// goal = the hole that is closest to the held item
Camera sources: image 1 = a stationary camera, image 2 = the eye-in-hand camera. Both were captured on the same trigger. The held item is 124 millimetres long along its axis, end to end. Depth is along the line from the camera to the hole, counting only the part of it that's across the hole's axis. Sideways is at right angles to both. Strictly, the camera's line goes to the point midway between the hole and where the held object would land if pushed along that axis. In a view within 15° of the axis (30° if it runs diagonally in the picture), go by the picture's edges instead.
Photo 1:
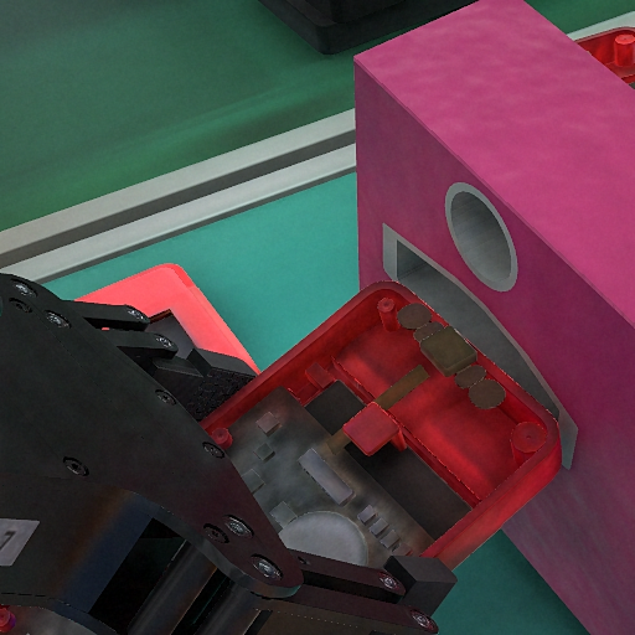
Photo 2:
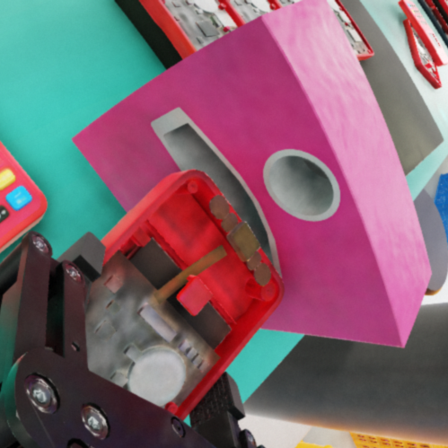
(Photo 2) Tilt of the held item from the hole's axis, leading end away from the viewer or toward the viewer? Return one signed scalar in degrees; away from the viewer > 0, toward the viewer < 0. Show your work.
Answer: If it were straight, the held item would be seen about 52° from end-on
It's seen about 65° from end-on
Its rear end leans 65 - 52 = 13° away from the viewer, so its leading end points toward the viewer
So: -13
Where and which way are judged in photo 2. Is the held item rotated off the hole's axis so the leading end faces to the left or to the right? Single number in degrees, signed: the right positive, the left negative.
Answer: 0
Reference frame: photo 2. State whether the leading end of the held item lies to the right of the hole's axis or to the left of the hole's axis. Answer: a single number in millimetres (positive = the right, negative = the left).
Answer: 11.1
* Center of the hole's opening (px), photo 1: (472,331)
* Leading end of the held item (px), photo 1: (477,356)
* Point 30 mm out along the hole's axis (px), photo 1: (367,388)
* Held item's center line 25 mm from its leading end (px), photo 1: (395,425)
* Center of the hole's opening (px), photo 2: (227,200)
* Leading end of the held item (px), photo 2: (242,230)
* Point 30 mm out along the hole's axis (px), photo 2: (178,252)
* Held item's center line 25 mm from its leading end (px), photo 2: (196,281)
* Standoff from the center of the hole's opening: 6.3 mm
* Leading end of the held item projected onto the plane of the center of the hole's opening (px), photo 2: (250,220)
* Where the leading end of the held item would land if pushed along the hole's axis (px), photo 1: (499,344)
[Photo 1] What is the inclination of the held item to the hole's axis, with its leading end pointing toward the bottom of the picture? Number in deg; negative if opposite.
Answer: -11
